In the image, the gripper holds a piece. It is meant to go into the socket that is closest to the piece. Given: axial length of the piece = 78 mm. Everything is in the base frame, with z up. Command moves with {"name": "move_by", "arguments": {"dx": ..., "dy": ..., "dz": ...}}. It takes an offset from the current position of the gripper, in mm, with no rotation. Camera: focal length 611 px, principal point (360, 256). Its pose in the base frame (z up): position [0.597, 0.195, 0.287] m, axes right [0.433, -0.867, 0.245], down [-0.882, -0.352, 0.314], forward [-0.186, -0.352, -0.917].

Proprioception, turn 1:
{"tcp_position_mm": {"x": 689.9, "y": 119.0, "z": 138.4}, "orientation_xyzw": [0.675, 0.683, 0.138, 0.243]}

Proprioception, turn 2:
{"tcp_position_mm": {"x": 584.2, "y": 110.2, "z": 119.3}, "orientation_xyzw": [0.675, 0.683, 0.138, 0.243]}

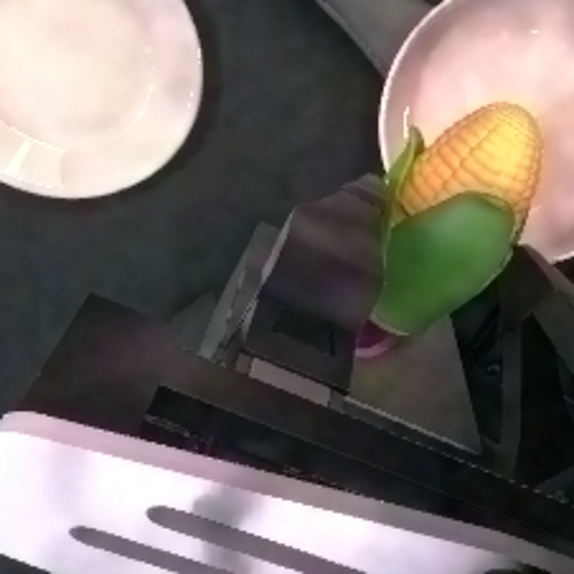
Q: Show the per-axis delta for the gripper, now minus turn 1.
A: {"x": -105.7, "y": -8.8, "z": -19.1}

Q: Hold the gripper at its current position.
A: {"name": "move_by", "arguments": {"dx": 0.0, "dy": 0.0, "dz": 0.0}}

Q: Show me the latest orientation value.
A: [0.675, 0.683, 0.138, 0.243]
